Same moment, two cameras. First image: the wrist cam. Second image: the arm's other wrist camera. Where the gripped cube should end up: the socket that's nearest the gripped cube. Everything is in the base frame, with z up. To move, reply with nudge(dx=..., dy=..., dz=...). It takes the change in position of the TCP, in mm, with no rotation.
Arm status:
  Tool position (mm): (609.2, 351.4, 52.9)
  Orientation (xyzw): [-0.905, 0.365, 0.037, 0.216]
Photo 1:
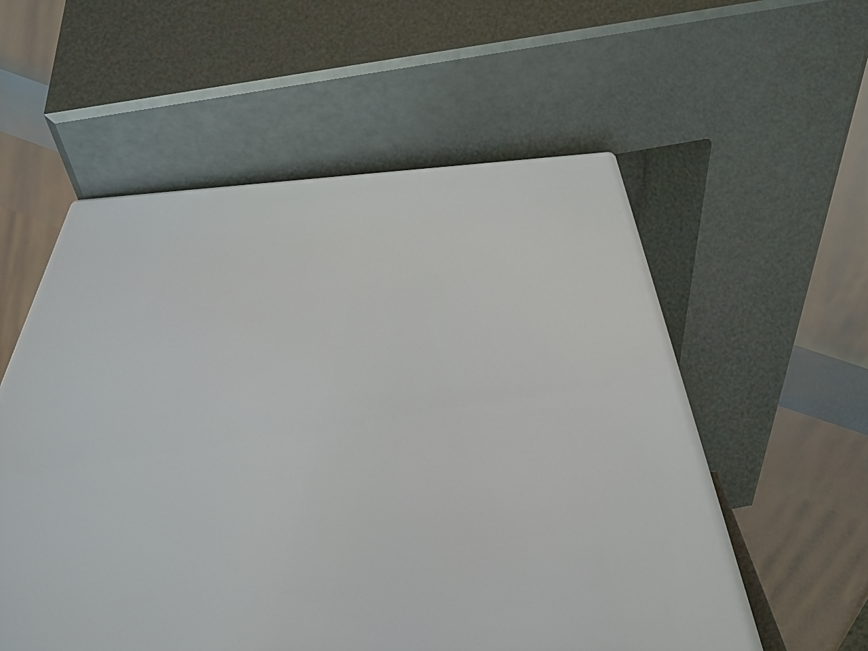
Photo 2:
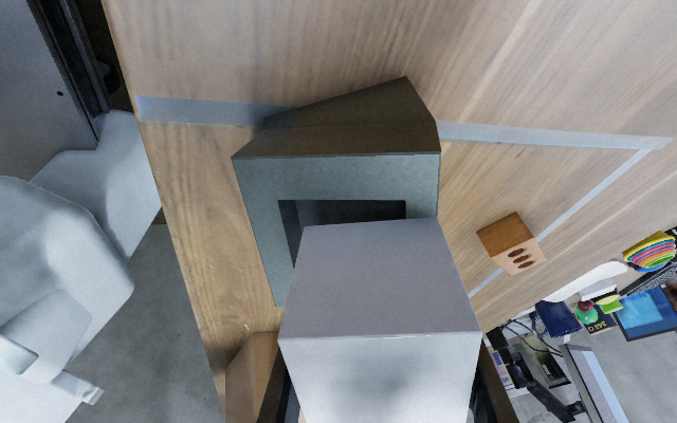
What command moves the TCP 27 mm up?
nudge(dx=0.0, dy=0.0, dz=27.0)
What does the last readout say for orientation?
[-0.905, 0.365, 0.037, 0.216]
